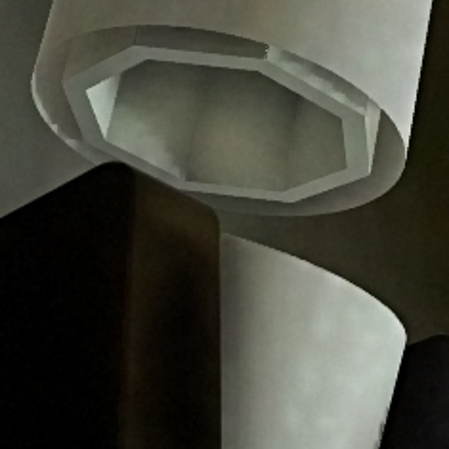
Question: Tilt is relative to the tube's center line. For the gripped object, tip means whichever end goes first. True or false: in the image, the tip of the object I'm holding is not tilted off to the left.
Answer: True

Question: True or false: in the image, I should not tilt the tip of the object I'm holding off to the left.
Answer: False

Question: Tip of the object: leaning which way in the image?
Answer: Right

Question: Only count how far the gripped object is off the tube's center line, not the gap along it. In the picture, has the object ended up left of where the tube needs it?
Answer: No

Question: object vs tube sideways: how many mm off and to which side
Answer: 2.0 mm, right

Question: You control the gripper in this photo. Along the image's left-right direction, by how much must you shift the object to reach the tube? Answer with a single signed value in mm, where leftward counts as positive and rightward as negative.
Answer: +2.0 mm

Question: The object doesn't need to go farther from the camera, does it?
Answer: No, it doesn't.

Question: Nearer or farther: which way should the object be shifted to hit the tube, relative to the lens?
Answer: Nearer

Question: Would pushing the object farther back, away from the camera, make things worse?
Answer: Yes

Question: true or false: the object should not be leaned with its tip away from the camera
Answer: false

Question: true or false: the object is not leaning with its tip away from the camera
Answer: true

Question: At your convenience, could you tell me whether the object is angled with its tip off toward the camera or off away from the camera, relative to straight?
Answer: Toward
